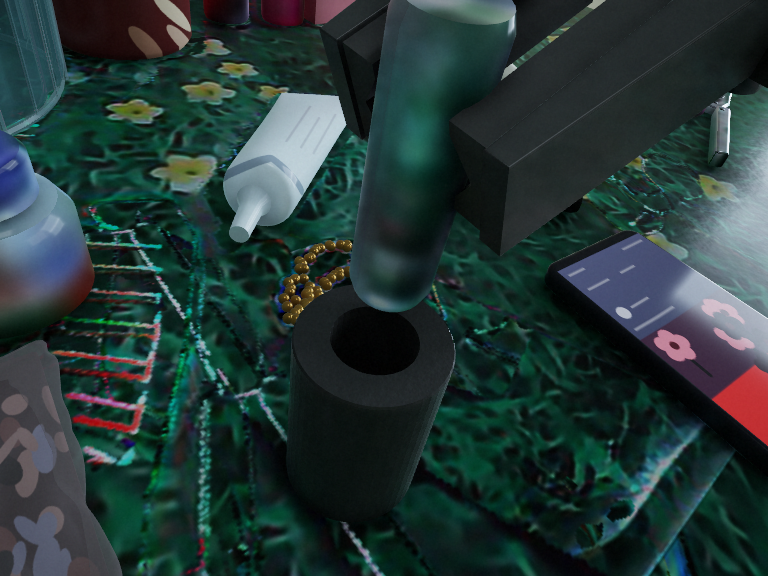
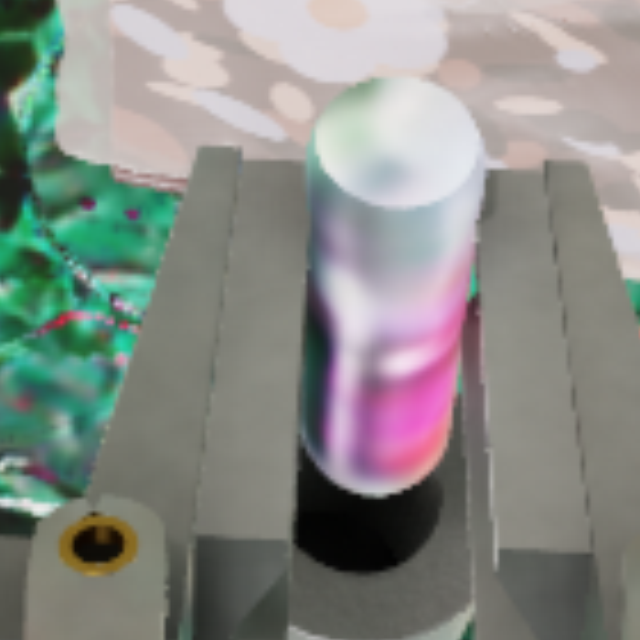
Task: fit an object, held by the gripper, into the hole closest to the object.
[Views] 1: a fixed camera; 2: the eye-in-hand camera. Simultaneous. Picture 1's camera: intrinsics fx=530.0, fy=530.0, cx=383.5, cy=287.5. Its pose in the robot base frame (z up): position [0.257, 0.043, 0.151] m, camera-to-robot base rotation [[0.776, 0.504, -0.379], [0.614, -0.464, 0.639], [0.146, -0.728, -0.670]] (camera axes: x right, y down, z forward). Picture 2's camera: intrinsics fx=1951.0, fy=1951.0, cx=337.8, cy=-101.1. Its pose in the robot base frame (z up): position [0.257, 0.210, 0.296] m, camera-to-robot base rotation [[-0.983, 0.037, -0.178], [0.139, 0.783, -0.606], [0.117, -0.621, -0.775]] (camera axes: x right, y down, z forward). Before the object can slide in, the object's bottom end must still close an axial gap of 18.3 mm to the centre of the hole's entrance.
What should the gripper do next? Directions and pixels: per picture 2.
Tilt the object's tail end 6° right and 3° to the near side, pivoting on its bottom. Then push it straight in.
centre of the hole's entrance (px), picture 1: (375, 338)
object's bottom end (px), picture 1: (389, 282)
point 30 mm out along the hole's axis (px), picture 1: (395, 240)
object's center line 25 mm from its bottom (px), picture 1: (410, 194)
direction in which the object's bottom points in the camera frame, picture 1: [-0.15, 0.64, 0.76]
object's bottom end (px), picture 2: (373, 433)
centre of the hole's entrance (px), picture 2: (357, 488)
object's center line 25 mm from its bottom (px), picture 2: (382, 323)
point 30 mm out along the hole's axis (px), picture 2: (389, 388)
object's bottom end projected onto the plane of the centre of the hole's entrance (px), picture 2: (355, 492)
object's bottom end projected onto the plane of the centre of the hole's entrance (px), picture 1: (377, 338)
